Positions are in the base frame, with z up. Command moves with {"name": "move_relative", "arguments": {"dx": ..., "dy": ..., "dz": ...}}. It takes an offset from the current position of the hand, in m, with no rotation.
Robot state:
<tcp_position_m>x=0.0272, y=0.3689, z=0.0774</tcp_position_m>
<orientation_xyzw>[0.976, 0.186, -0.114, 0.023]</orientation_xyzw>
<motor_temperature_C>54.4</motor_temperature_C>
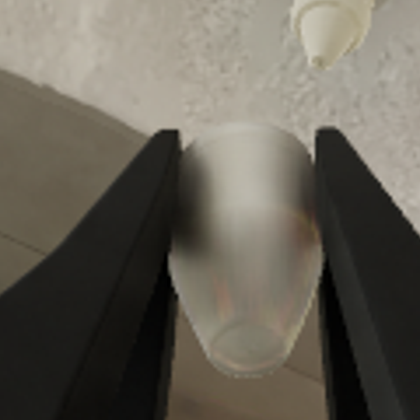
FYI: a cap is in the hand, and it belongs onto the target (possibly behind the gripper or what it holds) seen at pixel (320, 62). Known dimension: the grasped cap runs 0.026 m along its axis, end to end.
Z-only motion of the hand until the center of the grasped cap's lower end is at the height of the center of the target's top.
{"name": "move_relative", "arguments": {"dx": 0.0000, "dy": 0.0000, "dz": -0.0206}}
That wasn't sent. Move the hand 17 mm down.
{"name": "move_relative", "arguments": {"dx": 0.0000, "dy": 0.0000, "dz": -0.0170}}
